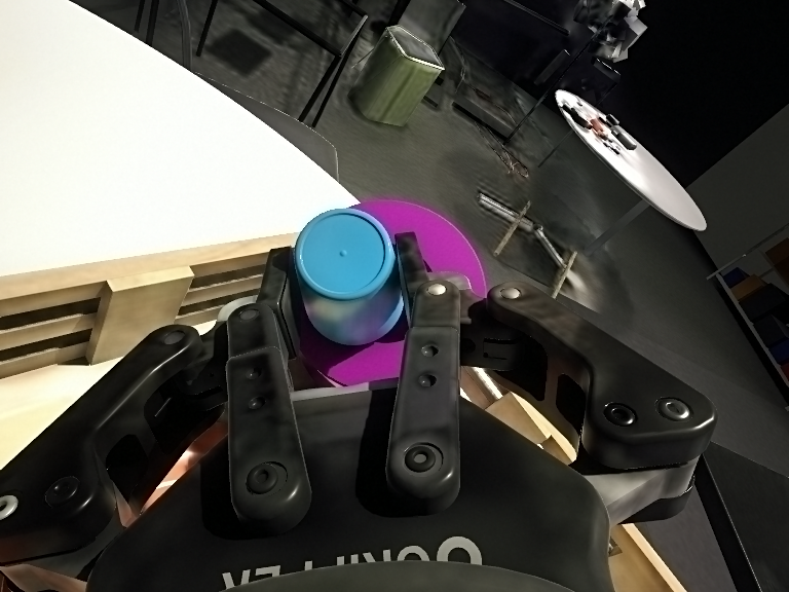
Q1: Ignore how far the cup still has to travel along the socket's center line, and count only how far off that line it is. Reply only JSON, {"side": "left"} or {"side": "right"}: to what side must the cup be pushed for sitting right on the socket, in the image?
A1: {"side": "right"}
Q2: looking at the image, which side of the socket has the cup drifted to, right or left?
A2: left
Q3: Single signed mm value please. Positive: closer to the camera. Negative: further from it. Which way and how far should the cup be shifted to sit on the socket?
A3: -1.4
